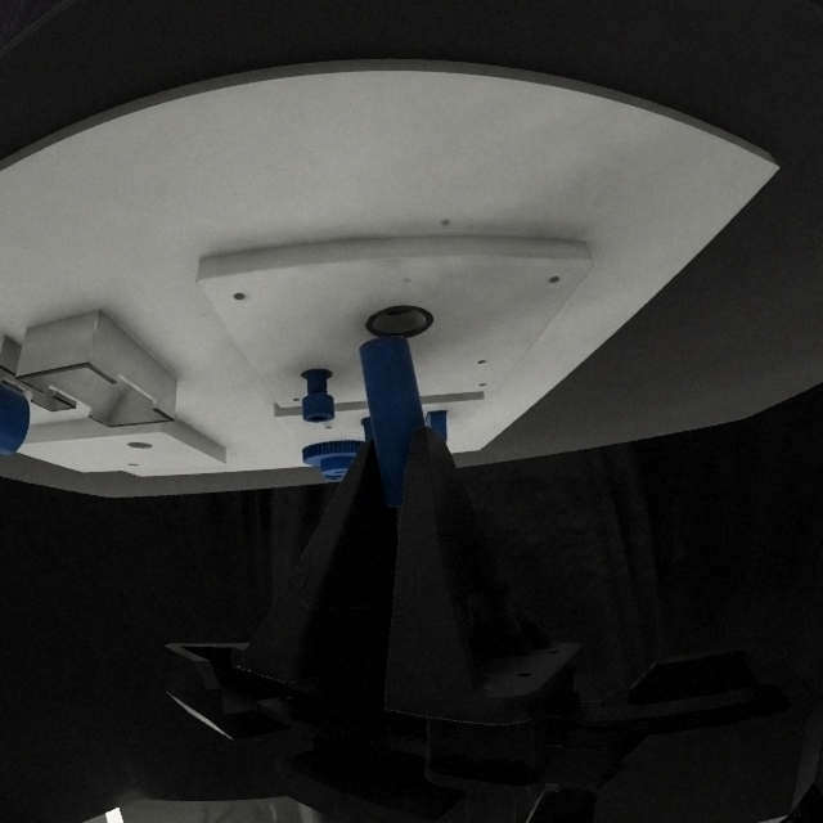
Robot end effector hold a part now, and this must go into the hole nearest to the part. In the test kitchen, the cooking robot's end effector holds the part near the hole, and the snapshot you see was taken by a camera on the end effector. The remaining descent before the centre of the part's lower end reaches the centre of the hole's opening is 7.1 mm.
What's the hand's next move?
Tilt the part's rear end 4° left and 6° toward the camera, pivoting on its leading end. Shift the part 5.8 mm right. Then slide it straight in.
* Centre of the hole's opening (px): [399, 323]
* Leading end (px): [383, 344]
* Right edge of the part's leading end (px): [408, 340]
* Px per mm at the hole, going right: 3.1
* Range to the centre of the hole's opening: 13.3 cm
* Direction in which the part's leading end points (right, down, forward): [-0.18, -0.97, 0.17]
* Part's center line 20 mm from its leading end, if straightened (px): [389, 404]
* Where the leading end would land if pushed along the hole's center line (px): [381, 325]
